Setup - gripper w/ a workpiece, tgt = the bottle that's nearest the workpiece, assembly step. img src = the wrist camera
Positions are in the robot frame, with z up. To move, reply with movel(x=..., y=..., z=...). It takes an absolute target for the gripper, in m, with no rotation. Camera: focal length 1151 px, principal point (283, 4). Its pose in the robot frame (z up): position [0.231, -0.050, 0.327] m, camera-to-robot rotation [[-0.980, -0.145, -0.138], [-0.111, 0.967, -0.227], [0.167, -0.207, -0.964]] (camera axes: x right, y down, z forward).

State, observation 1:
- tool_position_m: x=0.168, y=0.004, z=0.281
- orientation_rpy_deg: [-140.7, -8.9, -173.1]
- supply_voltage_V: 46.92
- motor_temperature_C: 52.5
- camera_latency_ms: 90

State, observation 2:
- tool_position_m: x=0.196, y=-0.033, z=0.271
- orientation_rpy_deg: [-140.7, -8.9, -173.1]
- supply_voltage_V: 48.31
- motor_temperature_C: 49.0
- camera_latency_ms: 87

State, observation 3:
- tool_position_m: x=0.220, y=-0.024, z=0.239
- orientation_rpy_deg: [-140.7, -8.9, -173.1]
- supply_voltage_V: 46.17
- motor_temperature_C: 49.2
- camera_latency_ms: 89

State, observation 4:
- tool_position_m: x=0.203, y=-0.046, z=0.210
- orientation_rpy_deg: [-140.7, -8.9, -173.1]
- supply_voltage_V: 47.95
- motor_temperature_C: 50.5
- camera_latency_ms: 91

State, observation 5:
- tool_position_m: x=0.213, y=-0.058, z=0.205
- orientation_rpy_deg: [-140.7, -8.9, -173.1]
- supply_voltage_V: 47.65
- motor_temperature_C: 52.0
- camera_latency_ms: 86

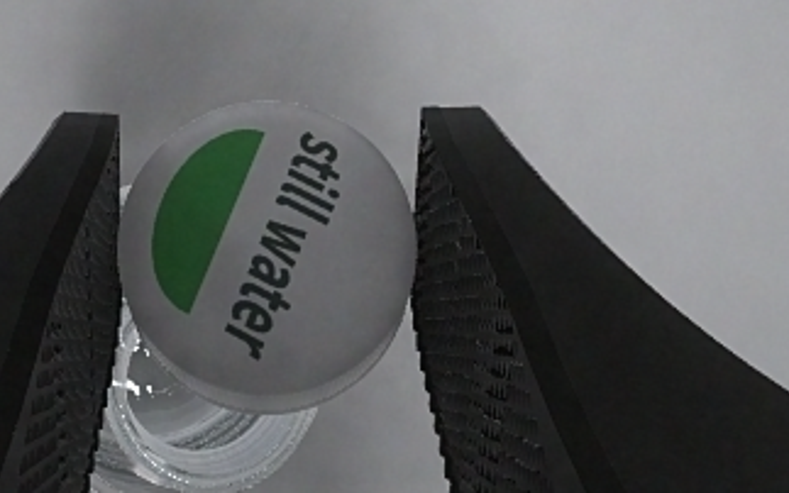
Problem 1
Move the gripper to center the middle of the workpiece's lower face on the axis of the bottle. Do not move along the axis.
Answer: movel(x=0.215, y=-0.044, z=0.205)

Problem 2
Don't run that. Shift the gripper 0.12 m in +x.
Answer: movel(x=0.333, y=-0.058, z=0.205)

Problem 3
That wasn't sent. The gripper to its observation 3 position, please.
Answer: movel(x=0.220, y=-0.024, z=0.239)
